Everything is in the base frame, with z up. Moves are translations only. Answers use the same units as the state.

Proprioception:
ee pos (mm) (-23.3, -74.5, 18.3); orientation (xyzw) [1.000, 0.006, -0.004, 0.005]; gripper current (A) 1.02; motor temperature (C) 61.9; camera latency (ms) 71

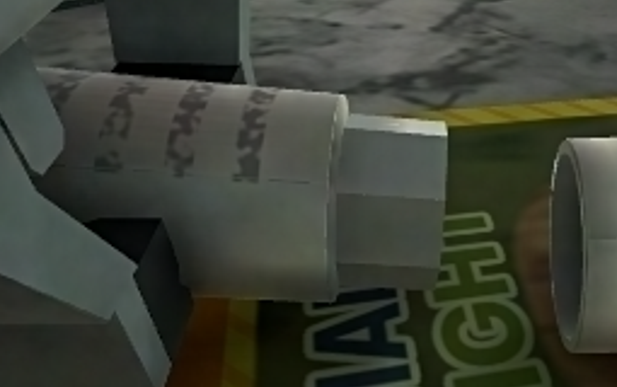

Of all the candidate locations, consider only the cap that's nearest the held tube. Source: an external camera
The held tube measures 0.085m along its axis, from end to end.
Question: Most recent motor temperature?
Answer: 61.9 C
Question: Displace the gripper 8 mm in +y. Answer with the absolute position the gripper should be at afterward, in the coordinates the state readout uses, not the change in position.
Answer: (-23.3, -66.5, 18.3)
